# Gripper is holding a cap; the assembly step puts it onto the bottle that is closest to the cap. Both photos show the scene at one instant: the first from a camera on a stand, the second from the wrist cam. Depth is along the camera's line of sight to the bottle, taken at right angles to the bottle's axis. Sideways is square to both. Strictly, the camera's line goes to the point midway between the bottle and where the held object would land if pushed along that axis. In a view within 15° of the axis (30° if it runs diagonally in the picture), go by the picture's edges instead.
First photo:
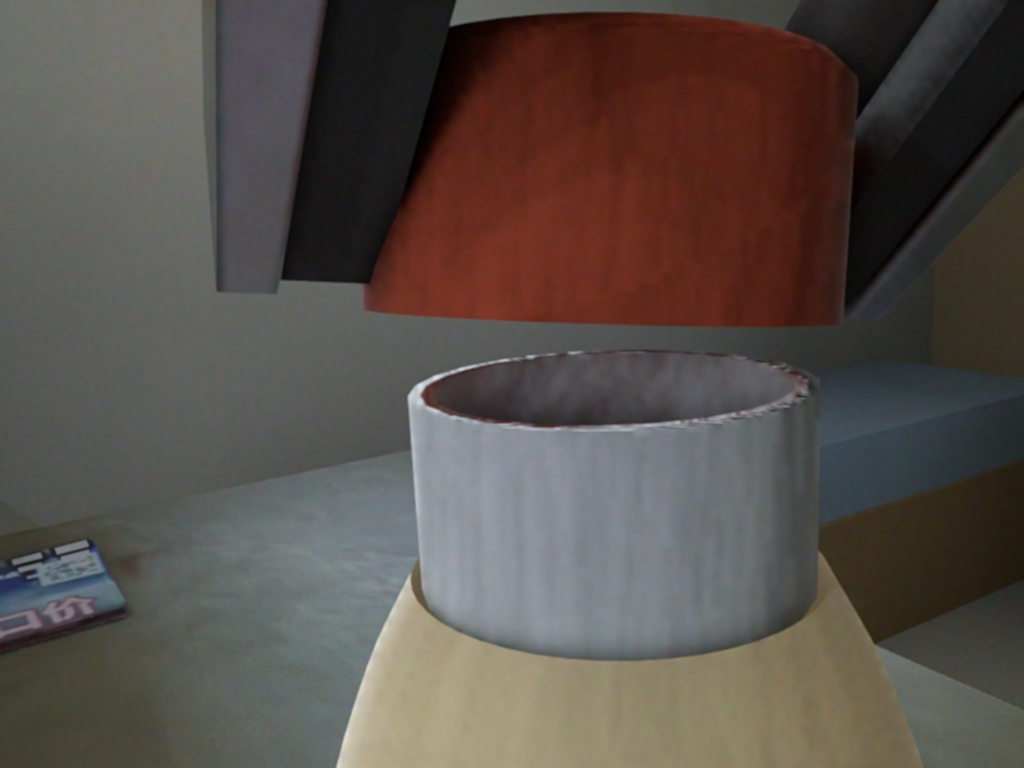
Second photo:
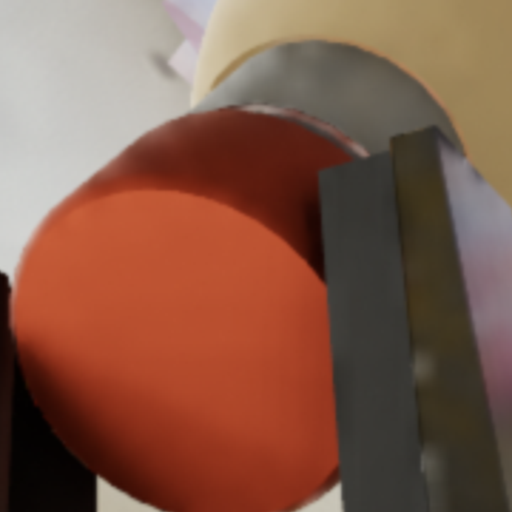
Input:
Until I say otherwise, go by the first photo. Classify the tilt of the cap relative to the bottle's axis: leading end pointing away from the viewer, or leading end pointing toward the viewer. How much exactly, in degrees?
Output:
5.2 degrees toward

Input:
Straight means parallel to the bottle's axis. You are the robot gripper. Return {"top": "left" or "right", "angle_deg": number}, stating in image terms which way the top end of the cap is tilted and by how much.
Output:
{"top": "right", "angle_deg": 3.8}

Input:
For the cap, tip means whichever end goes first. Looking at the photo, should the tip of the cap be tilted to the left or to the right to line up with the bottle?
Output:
To the right.

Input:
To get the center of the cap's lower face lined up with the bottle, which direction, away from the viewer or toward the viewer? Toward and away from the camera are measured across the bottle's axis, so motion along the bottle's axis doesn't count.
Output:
away

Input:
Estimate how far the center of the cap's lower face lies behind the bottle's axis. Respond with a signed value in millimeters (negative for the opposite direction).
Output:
-1.9

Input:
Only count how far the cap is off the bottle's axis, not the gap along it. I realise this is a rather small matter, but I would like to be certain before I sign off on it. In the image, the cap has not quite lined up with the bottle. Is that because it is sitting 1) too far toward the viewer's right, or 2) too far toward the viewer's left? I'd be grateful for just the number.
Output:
2

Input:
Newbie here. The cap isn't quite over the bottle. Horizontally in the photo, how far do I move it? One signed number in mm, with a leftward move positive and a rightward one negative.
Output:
-1.0 mm

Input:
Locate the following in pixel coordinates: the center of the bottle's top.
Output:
(610, 382)

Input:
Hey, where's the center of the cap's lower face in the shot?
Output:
(597, 314)

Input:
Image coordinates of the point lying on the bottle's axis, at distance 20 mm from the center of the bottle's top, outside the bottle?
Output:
(604, 152)

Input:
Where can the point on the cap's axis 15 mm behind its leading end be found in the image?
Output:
(603, 136)

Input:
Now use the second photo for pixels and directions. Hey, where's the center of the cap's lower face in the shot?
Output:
(246, 278)

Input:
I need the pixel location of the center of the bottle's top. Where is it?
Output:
(276, 240)

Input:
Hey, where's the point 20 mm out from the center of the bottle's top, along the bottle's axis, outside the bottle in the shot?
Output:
(203, 328)

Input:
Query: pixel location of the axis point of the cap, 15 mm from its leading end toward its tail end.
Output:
(197, 339)

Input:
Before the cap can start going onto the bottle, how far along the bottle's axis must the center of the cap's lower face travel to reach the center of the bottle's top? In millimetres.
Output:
6.4 mm

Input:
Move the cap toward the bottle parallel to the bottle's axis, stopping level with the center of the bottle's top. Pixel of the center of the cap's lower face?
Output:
(268, 252)

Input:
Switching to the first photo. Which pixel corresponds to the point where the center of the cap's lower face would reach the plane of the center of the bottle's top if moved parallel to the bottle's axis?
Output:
(599, 386)

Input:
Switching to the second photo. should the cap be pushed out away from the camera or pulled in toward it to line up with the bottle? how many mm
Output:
pulled in toward the camera, 2.2 mm

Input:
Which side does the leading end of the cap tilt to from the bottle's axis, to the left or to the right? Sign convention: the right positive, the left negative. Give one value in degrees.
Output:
-0.6
